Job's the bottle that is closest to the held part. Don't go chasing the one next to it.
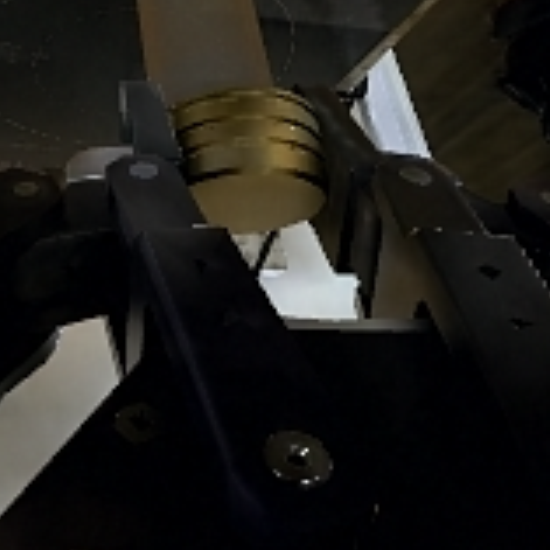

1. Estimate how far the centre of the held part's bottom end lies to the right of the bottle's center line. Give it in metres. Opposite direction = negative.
0.0035
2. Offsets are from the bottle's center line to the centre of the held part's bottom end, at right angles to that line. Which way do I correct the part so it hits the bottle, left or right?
left
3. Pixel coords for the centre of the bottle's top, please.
(212,103)
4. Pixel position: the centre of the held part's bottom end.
(234,125)
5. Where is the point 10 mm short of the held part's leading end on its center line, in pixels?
(240,173)
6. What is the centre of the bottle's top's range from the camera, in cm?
16.1 cm
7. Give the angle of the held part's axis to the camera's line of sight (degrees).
63.0°
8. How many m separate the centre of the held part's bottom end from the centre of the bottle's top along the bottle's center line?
0.0057 m
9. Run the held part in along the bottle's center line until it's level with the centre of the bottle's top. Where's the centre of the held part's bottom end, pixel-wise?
(229,100)
